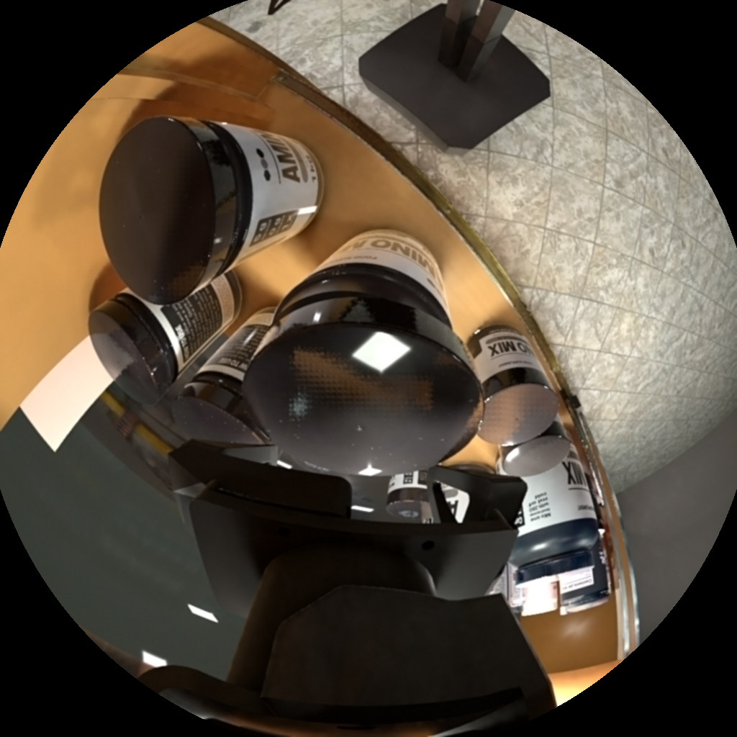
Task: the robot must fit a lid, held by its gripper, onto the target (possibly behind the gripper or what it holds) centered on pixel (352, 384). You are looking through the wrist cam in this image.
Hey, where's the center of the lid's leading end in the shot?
(363, 398)

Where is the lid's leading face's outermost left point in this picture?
(254, 375)

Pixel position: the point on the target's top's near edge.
(376, 294)

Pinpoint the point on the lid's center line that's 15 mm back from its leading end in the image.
(361, 421)

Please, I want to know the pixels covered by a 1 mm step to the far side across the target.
1.3

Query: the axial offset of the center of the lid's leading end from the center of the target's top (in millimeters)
10.2 mm

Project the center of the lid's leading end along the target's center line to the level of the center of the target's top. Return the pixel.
(366, 386)

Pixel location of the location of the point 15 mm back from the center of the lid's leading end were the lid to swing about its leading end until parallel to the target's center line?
(358, 419)

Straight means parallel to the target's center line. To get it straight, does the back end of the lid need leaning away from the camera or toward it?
Toward the camera

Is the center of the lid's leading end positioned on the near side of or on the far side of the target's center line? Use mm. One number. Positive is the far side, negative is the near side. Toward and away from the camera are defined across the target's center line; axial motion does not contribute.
-2.1

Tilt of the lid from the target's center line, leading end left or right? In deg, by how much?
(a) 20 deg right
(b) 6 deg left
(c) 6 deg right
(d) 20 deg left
b

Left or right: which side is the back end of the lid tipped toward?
Right
